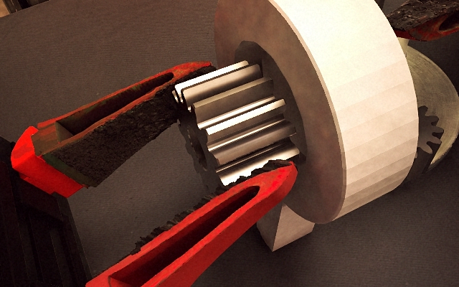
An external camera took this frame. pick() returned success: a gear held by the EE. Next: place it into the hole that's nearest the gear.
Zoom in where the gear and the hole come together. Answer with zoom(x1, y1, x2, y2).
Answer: zoom(110, 0, 380, 270)
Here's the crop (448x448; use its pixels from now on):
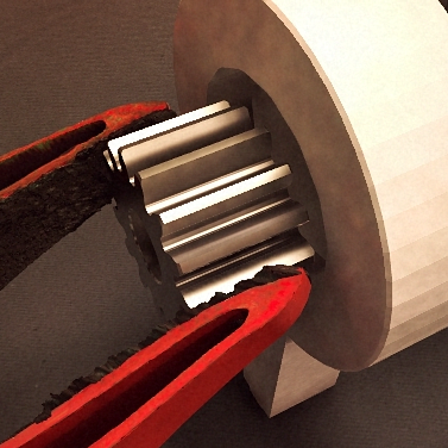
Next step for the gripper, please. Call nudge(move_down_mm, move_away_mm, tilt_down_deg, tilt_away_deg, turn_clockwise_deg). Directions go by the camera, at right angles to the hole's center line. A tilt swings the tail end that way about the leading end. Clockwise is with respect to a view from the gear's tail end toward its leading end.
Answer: nudge(-3.1, -2.4, 1, 1, 0)
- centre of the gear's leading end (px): (258, 200)
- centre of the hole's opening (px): (259, 183)
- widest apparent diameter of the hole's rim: 238 px
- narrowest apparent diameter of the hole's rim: 87 px
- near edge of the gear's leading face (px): (299, 185)
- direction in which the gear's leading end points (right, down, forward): [0.89, -0.37, 0.26]
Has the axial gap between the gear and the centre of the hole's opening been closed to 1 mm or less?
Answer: yes
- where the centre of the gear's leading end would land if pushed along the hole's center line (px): (261, 199)
